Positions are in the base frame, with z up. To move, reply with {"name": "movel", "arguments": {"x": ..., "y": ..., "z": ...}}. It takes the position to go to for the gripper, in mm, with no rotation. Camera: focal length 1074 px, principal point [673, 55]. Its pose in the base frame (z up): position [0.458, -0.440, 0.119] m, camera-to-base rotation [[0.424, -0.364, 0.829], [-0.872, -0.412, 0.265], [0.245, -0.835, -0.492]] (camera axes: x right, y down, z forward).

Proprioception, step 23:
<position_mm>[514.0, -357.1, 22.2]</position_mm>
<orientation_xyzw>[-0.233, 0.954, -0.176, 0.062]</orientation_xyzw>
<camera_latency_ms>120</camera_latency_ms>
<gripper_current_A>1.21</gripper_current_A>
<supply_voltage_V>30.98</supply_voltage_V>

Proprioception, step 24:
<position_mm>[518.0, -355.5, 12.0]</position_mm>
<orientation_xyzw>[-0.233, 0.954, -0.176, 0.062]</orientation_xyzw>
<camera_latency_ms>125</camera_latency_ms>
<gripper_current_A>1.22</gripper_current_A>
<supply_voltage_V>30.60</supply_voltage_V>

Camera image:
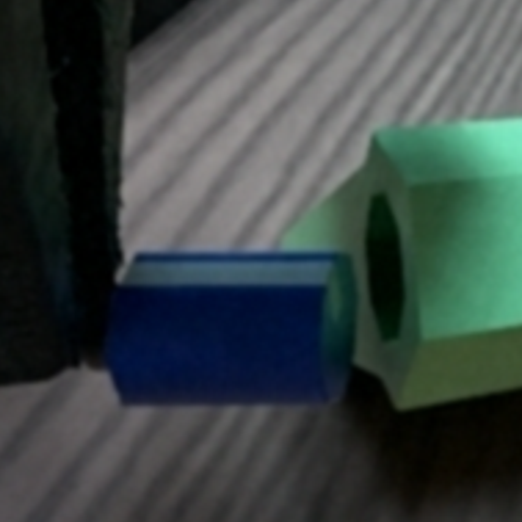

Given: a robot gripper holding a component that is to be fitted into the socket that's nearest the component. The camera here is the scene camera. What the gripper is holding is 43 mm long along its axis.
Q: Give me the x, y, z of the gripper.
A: [518.0, -355.5, 12.0]
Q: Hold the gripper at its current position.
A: {"name": "movel", "arguments": {"x": 518.0, "y": -355.5, "z": 12.0}}
